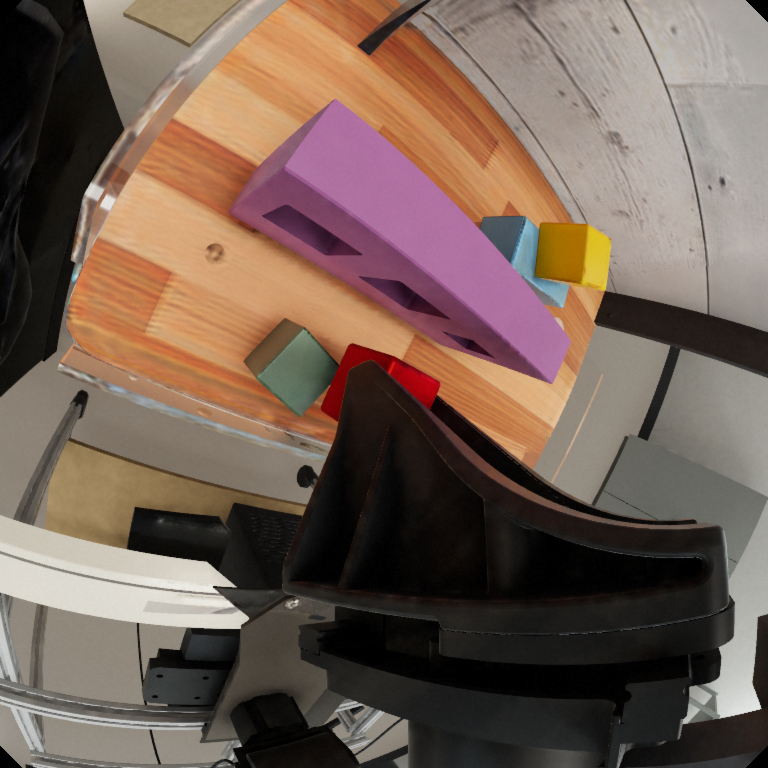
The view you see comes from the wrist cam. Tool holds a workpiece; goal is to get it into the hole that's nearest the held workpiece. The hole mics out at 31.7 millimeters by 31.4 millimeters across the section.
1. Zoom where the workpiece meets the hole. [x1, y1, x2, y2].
[280, 180, 530, 430]
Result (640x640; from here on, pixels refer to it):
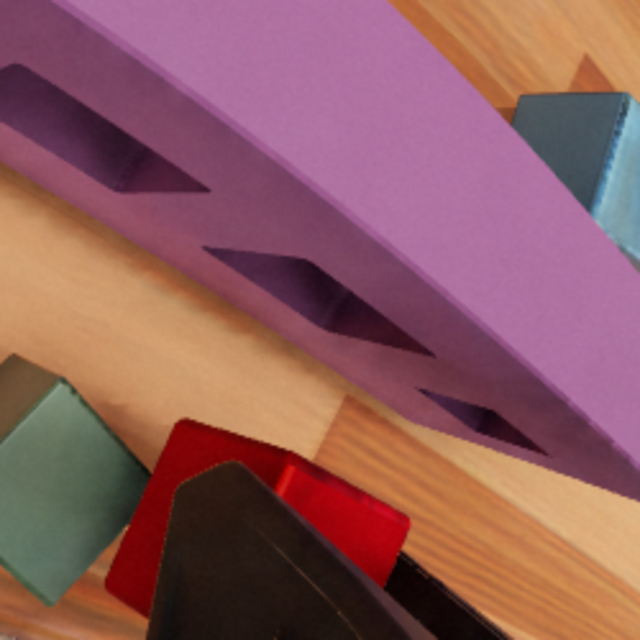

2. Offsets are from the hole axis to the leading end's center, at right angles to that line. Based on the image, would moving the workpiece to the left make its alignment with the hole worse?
No

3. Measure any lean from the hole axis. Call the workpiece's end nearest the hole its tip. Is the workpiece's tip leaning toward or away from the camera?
It's leaning away from the camera.

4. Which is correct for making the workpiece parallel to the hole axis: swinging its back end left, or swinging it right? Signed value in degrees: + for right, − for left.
-3

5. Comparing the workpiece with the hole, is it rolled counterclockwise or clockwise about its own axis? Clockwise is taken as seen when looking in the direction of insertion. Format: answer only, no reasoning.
clockwise

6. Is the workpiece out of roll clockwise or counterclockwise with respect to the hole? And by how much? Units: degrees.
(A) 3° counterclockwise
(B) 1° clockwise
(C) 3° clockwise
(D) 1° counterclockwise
C

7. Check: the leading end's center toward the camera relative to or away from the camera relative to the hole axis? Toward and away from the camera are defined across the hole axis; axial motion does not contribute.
toward

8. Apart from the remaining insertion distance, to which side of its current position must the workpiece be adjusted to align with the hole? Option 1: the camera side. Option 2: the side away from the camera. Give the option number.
2

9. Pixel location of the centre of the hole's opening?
(316, 299)

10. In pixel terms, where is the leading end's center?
(296, 465)

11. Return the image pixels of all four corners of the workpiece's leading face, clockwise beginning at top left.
(175, 413), (294, 449), (418, 519), (297, 477)

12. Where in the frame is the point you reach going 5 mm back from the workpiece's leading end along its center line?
(283, 495)

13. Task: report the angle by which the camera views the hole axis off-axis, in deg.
78°

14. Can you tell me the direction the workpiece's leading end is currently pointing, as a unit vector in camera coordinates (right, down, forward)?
[0.41, -0.91, 0.02]

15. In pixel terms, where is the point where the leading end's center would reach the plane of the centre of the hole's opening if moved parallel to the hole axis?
(371, 318)
